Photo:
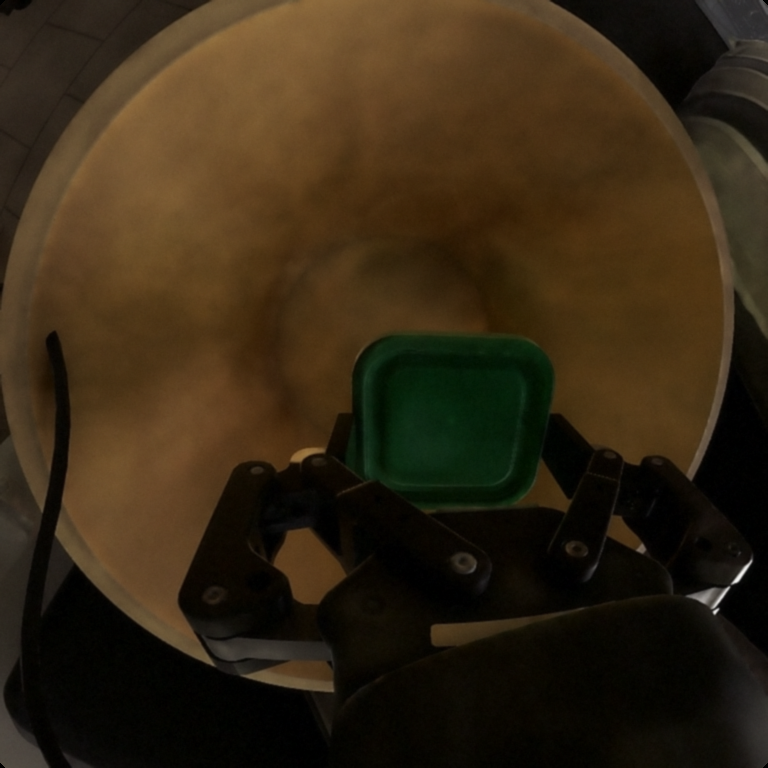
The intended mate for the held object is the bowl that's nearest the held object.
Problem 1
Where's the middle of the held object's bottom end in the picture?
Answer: [450, 424]

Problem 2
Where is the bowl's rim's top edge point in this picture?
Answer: [434, 118]

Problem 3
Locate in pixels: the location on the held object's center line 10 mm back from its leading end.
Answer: [453, 434]

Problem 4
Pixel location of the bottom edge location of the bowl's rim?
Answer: [420, 581]

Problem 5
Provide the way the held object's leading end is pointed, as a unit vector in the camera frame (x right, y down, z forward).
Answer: [0.06, -0.33, 0.94]

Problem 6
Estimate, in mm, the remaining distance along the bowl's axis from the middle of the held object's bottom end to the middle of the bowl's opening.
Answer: 11.1 mm

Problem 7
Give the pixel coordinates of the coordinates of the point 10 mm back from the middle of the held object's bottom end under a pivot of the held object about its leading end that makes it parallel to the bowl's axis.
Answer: [458, 433]

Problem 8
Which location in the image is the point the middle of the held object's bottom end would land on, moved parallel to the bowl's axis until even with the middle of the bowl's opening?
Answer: [442, 415]

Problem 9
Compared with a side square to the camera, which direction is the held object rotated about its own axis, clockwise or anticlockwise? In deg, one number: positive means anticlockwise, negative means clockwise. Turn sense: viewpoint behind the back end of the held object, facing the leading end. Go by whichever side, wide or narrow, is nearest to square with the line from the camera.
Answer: -17

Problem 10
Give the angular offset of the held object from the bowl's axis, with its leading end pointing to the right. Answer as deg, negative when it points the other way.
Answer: 13

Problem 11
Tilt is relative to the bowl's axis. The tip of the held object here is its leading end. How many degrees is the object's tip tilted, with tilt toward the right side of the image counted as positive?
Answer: 13°

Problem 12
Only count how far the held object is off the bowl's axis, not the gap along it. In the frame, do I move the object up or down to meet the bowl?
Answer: up

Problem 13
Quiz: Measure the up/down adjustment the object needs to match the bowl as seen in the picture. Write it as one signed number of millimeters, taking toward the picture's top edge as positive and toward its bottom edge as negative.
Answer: +12.7 mm

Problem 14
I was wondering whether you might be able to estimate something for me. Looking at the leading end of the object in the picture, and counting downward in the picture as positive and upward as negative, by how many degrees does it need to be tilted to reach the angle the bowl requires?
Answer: +2°

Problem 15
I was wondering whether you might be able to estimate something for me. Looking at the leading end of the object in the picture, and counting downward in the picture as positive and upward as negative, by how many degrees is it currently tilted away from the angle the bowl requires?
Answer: -2°

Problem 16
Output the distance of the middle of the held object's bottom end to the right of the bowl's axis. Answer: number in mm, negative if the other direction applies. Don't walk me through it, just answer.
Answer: 5.5
